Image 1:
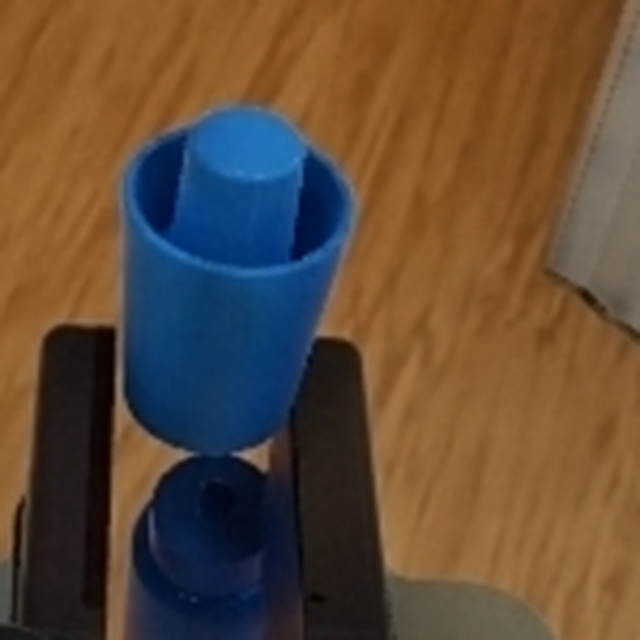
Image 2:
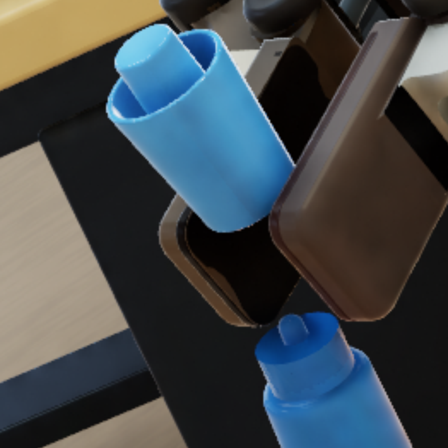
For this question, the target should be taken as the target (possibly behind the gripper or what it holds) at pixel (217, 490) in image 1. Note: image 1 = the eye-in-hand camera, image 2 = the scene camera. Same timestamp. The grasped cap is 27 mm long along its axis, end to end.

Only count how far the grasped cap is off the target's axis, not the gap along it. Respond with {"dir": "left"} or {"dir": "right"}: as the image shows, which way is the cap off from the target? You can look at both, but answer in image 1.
{"dir": "left"}
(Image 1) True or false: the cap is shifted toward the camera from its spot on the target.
True
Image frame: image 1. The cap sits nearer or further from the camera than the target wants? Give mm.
Nearer, 1.6 mm.
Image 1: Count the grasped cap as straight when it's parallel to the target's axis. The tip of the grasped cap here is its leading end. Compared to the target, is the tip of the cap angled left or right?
Left.
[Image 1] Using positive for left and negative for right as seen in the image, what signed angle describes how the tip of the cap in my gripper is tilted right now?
3°
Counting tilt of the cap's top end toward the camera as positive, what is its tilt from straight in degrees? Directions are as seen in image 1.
-11°
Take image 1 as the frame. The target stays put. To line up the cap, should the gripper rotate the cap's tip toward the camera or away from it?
Rotate the tip 11° away from the camera.
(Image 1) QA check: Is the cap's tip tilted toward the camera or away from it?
The tip is tilted 11° toward the camera.
